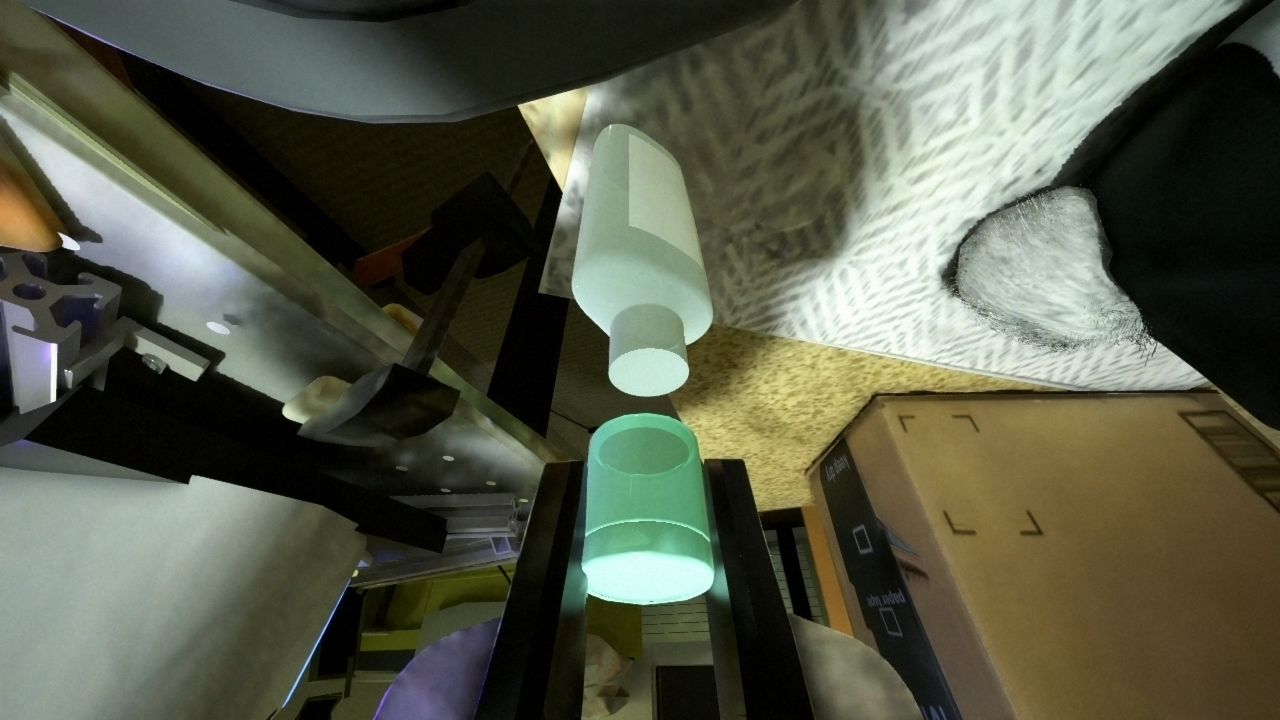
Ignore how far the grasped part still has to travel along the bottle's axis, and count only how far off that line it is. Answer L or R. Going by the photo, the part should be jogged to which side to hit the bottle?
R

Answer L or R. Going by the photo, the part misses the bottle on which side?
L

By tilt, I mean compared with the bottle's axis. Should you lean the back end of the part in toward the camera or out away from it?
away

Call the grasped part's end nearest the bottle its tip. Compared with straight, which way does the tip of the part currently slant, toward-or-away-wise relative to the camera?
Away from the camera

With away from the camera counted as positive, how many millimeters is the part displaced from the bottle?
7 mm
